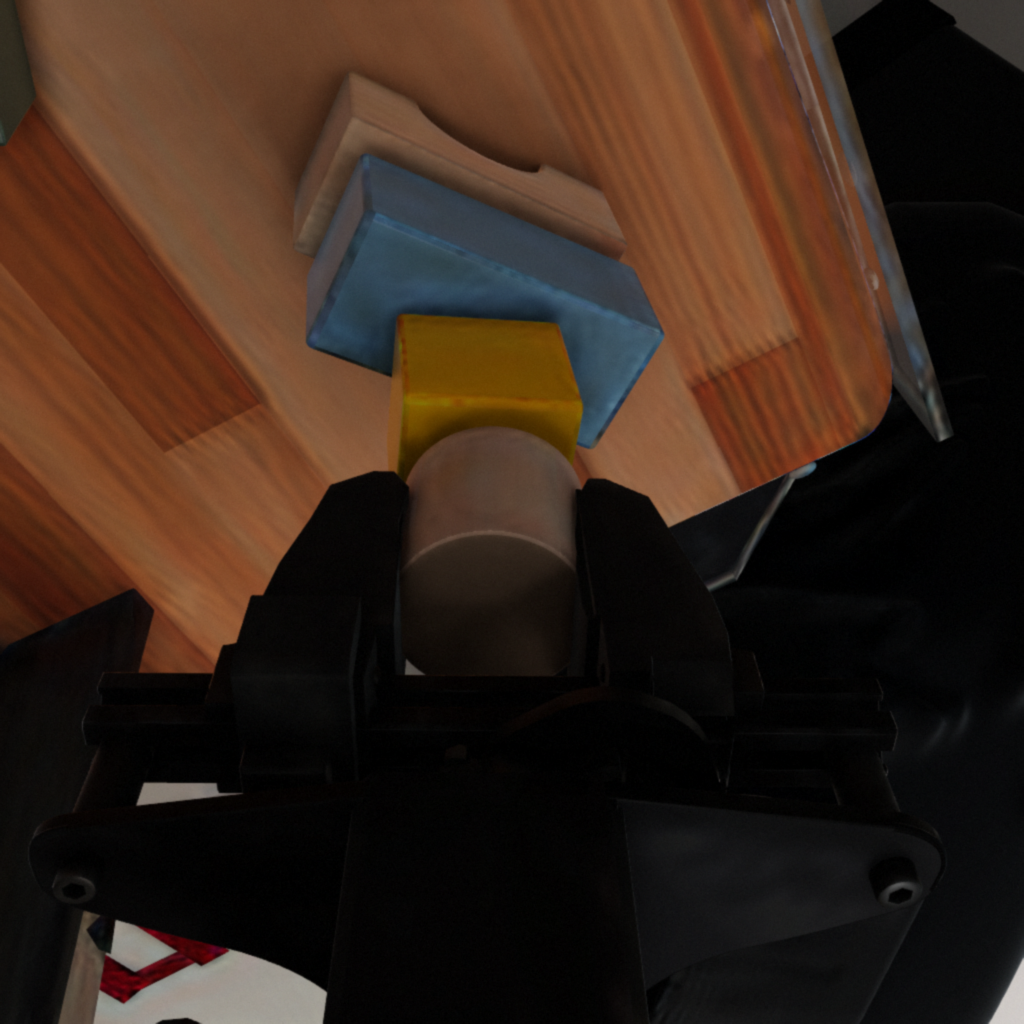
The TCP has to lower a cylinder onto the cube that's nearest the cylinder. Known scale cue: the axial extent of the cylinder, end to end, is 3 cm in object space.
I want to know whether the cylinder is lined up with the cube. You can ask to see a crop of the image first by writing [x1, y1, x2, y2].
[310, 280, 720, 690]
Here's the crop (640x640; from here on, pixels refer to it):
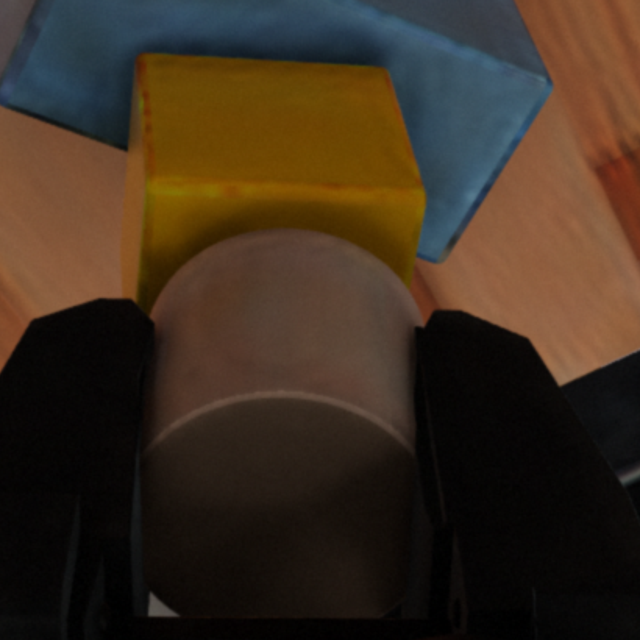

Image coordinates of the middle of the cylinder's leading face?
(286,347)

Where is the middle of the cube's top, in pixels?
(274,301)

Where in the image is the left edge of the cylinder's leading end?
(147,364)

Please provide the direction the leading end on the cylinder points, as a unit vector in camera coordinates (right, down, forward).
[-0.01, -0.55, 0.84]

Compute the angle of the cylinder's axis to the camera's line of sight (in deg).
33 degrees

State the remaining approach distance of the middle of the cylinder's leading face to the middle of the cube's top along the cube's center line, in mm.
8.1 mm

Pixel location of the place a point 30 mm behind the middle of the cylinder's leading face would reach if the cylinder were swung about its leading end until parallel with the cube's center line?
(321,543)

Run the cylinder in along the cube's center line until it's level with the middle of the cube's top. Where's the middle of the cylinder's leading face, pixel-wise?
(277,302)

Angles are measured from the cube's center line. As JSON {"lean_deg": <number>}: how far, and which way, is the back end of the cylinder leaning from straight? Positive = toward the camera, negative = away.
{"lean_deg": 5}

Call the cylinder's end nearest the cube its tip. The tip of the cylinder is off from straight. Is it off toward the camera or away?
away

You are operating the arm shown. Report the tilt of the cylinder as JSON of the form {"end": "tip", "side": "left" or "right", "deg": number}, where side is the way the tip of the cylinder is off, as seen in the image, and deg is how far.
{"end": "tip", "side": "right", "deg": 6}

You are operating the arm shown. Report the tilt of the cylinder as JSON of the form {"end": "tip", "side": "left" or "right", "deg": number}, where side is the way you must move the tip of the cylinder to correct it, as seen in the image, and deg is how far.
{"end": "tip", "side": "left", "deg": 6}

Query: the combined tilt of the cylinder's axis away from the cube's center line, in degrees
8 degrees
